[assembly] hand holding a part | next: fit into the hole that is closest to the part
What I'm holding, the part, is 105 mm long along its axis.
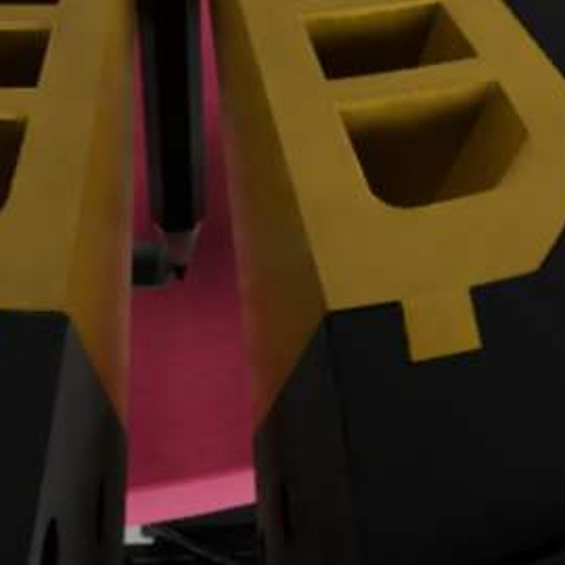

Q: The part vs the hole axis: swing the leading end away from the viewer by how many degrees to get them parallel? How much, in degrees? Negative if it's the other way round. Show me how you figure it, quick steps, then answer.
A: Leading end at (180, 278)
30 mm back along its center line: (173, 120)
If it were straight, that would be at (201, 177)
The difference has a component of 61.4 px away from the viewer
At about 6.63 px/mm, that's 61.4 / 6.63 = 9.3 mm
Its tail end leans asin(9.3 / 30) = 18° that way, so its leading end points toward the viewer
Answer: 18

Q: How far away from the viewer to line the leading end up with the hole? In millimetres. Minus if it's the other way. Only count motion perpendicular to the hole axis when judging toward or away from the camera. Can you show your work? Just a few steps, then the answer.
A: Leading end at (180, 278), hole at (147, 264)
Gap along the axis ≈ 8.7 mm
Pushed straight in, it lands at (175, 300)
Its miss has a component of 32.2 px toward the viewer
Scale that way ≈ 5.57 px/mm
Offset = 32.2 / 5.57 = 5.8 mm
Answer: 5.8

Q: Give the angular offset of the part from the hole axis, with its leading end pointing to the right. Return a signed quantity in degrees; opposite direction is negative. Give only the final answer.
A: 8

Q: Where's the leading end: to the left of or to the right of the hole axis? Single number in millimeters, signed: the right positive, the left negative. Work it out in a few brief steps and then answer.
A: Leading end at (180, 278), hole at (147, 264)
Gap along the axis ≈ 8.7 mm
Pushed straight in, it lands at (175, 300)
Its miss has a component of 33.9 px to the right
Scale that way ≈ 6.69 px/mm
Offset = 33.9 / 6.69 = 5.1 mm
Answer: 5.1
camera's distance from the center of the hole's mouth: 14.1 cm
